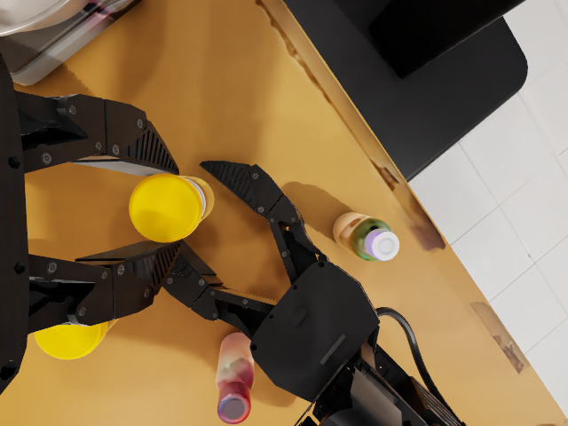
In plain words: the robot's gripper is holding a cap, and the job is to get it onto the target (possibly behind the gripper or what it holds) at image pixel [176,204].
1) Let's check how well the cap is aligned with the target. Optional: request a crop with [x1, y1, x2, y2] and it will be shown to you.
[120, 160, 230, 270]
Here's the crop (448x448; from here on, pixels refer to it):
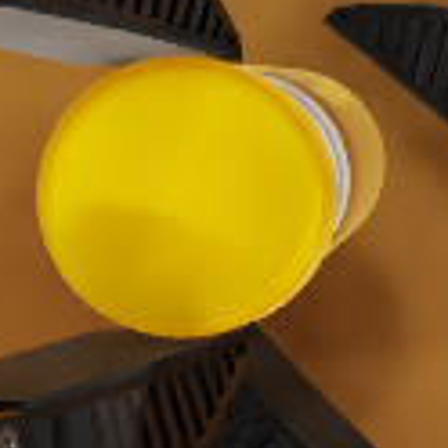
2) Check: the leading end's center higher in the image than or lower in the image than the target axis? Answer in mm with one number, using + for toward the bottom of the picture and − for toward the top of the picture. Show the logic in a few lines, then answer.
Leading end at [203, 196], target at [232, 180]
Gap along the axis ≈ 14.0 mm
Pushed straight on, it lands at [223, 189]
Its miss has a component of 9.1 px toward the bottom of the picture
Scale that way ≈ 5.58 px/mm
Offset = 9.1 / 5.58 = 1.6 mm
Answer: +1.6
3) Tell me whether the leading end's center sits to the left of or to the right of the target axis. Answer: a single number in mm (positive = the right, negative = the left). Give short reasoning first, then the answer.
Leading end at [203, 196], target at [232, 180]
Gap along the axis ≈ 14.0 mm
Pushed straight on, it lands at [223, 189]
Its miss has a component of 9.6 px to the left
Scale that way ≈ 5.81 px/mm
Offset = 9.6 / 5.81 = 1.7 mm
Answer: -1.7
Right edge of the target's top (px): [344, 179]
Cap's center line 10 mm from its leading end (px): [183, 196]
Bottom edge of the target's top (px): [236, 288]
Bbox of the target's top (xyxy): [119, 72, 342, 286]
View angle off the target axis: 13°
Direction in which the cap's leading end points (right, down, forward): [-0.06, -0.02, 1.00]
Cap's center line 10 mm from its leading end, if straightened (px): [187, 202]
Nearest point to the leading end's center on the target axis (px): [213, 186]
